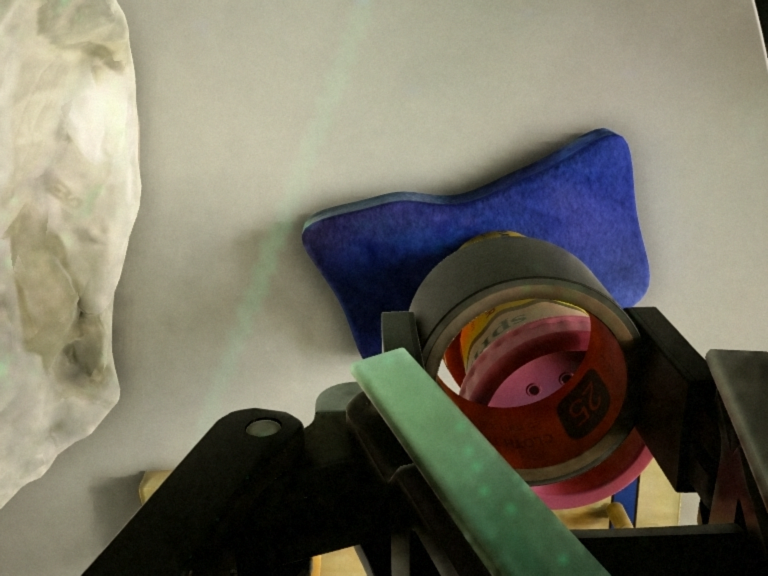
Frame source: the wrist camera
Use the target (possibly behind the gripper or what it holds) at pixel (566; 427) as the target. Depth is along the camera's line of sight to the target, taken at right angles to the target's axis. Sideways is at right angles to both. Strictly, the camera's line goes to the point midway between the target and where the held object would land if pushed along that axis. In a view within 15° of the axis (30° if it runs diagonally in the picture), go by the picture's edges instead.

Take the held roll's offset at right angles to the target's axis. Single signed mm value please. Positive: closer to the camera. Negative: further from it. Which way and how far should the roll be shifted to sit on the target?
-30
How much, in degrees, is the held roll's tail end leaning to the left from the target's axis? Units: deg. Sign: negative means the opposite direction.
0
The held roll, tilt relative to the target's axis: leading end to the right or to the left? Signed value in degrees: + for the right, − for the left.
0
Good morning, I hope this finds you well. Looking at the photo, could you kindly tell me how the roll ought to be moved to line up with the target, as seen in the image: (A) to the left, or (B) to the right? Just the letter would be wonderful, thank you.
B
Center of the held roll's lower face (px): (507, 333)
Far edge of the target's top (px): (601, 504)
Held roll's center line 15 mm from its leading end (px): (521, 362)
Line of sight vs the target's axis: 34°
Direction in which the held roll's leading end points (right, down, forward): [-0.04, -0.35, 0.94]
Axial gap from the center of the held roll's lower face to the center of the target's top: 3 mm
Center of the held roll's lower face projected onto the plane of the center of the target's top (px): (505, 328)
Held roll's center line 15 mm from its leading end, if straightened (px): (520, 363)
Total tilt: 0°
